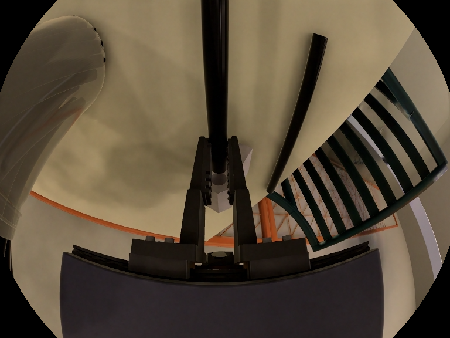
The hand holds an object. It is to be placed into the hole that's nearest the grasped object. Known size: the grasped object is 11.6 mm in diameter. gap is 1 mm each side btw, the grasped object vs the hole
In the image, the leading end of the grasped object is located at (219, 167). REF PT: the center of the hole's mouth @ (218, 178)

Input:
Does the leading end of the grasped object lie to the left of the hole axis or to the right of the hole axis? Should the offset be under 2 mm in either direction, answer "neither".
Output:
neither
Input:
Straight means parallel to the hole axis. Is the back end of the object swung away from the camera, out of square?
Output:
Yes
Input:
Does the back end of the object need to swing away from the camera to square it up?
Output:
No
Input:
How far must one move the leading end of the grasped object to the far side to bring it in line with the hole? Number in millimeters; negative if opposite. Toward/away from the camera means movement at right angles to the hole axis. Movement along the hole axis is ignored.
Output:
4.1
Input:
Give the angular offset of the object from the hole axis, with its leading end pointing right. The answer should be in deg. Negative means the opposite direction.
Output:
1
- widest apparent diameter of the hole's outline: 16 px
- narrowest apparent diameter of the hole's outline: 13 px
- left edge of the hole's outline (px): (210, 178)
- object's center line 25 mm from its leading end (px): (218, 140)
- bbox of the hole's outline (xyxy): [210, 172, 226, 185]
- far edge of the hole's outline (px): (218, 172)
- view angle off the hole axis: 36°
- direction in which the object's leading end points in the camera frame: [0.00, 0.65, 0.76]
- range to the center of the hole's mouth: 13.6 cm
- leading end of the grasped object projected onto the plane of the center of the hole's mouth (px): (219, 182)
